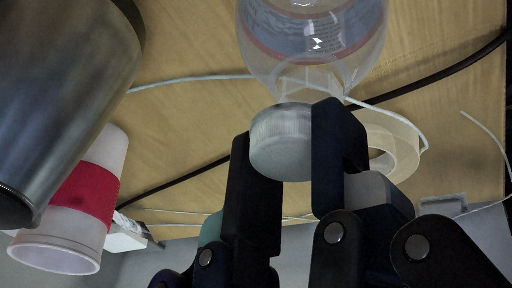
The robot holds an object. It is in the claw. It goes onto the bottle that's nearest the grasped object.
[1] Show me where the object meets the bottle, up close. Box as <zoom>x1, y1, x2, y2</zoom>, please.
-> <zoom>250, 50, 410, 210</zoom>
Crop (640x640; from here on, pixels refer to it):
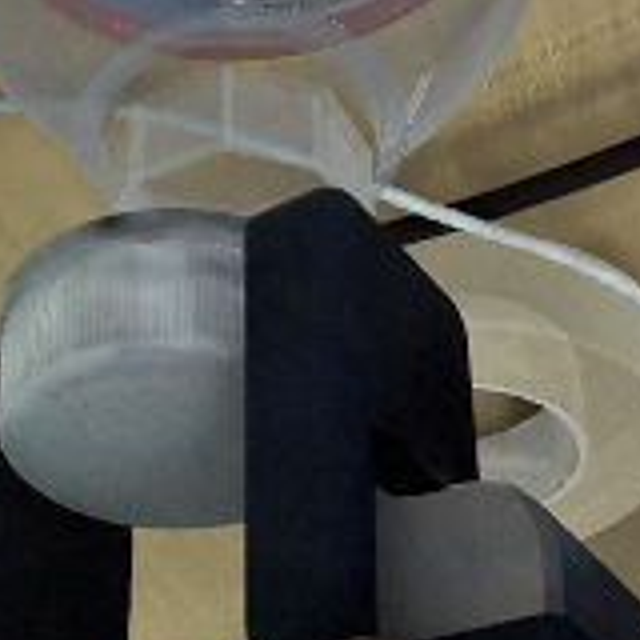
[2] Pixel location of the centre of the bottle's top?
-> [236, 232]
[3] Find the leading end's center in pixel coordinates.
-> [174, 321]
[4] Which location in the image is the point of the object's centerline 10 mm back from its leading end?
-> [172, 423]
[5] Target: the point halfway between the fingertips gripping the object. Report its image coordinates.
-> [190, 327]
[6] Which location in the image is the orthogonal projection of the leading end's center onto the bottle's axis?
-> [235, 346]
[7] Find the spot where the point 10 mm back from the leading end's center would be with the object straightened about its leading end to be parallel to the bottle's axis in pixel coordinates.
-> [170, 422]
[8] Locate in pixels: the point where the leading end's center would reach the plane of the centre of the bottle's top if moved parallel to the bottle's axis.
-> [178, 207]
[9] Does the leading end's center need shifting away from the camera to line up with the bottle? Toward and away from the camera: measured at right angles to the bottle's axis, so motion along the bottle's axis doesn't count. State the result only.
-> yes
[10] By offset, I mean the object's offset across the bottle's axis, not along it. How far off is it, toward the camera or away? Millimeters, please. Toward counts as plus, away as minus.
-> +3 mm
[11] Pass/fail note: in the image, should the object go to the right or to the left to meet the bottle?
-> To the right
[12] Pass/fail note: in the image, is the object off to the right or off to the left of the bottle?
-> Off to the left
